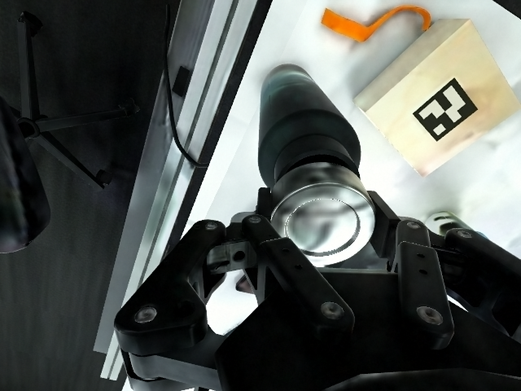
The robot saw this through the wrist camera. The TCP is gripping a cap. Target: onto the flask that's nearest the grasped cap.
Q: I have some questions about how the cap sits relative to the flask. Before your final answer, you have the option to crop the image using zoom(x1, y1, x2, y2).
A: zoom(210, 120, 390, 300)
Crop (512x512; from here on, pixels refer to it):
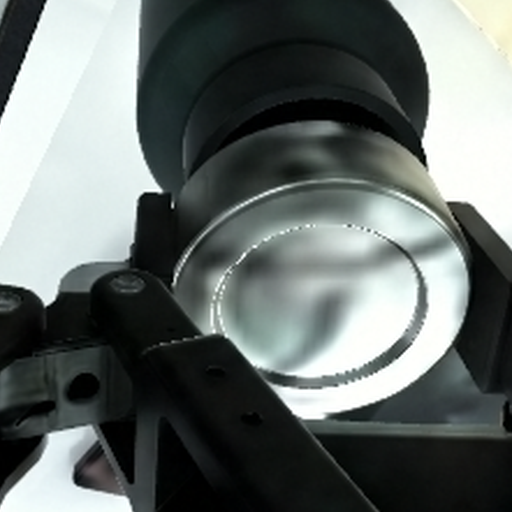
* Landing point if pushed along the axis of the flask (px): [300, 236]
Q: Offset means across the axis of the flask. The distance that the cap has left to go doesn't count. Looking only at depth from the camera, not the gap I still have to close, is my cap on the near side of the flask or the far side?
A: It's on the far side.
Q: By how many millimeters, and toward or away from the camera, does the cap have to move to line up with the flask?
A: 8.9 mm toward the camera.
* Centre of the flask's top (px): [306, 196]
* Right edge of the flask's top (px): [429, 161]
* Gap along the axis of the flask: 2.6 mm
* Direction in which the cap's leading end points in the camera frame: [0.02, -0.55, 0.83]
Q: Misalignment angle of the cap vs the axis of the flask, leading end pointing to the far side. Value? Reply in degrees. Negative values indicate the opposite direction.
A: -1
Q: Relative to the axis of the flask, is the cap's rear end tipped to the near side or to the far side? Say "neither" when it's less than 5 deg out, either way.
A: neither
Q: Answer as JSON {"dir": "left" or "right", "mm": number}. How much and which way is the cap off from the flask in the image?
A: {"dir": "left", "mm": 3.5}
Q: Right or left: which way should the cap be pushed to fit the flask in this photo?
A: It should be pushed to the right.
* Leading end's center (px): [302, 243]
